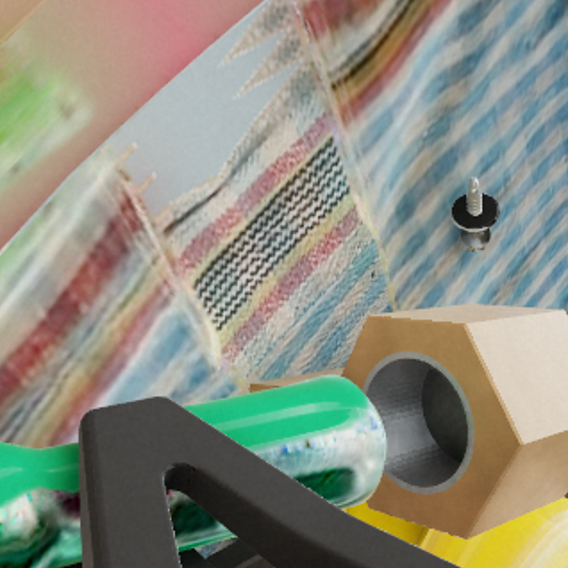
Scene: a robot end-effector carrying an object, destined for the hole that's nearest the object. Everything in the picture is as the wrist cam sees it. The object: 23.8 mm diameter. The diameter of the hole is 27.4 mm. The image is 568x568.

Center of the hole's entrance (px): [413, 422]
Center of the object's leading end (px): [357, 434]
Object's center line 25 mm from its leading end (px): [250, 458]
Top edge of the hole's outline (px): [394, 360]
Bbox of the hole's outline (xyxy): [364, 358, 468, 487]
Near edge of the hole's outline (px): [464, 409]
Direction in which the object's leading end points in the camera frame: [0.81, -0.04, 0.58]
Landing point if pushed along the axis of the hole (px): [440, 414]
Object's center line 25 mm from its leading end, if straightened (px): [258, 460]

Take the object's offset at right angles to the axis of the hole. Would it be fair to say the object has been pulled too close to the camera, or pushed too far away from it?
pulled

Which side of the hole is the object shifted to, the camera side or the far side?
The camera side, 7.6 mm.

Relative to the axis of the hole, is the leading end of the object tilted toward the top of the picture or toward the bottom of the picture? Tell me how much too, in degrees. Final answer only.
Down, 1°

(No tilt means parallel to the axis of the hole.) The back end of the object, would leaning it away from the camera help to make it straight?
No

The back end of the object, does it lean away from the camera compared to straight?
Yes
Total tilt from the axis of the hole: 5°
